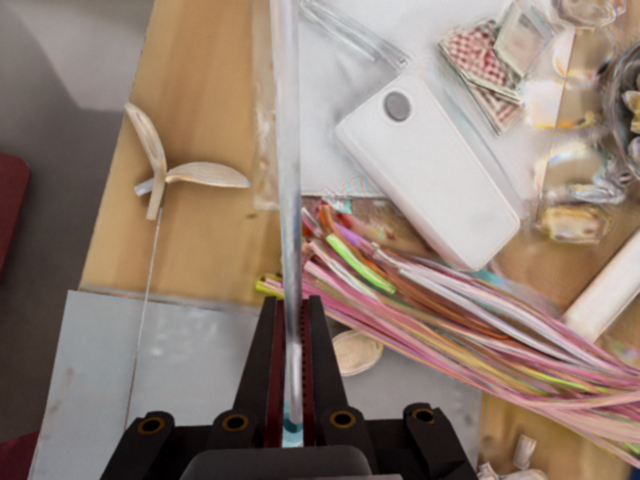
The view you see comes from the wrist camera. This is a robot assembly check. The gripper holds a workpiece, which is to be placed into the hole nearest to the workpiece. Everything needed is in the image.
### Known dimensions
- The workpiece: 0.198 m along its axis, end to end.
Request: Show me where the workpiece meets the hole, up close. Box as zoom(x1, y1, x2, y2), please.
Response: zoom(260, 350, 360, 450)
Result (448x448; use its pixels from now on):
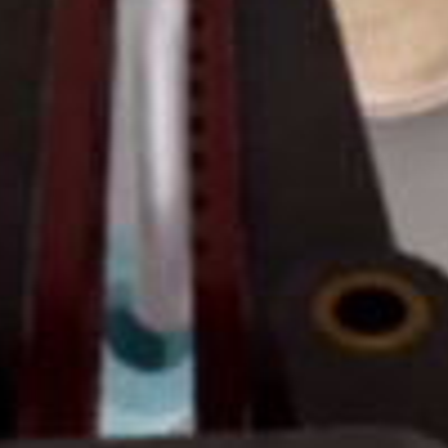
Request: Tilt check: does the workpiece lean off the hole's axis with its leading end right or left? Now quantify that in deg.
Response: right, 10°
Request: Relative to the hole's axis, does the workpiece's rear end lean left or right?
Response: left
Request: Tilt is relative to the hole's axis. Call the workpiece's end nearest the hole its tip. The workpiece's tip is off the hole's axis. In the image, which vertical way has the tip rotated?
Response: Down
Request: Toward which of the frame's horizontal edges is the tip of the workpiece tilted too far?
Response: Toward the bottom edge
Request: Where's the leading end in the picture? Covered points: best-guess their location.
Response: (165, 303)
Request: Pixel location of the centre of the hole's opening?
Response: (150, 318)
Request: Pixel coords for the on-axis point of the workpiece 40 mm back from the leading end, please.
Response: (158, 69)
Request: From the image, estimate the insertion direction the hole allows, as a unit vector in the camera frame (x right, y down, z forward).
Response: [-0.20, 0.49, 0.85]
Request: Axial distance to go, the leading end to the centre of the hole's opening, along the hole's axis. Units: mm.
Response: Unclear from nearly end-on: roughly 0 to 25 mm. A side view would help.
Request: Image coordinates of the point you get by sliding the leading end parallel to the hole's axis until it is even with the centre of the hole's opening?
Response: (152, 319)
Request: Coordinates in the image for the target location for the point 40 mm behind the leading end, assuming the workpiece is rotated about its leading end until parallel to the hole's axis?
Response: (235, 218)
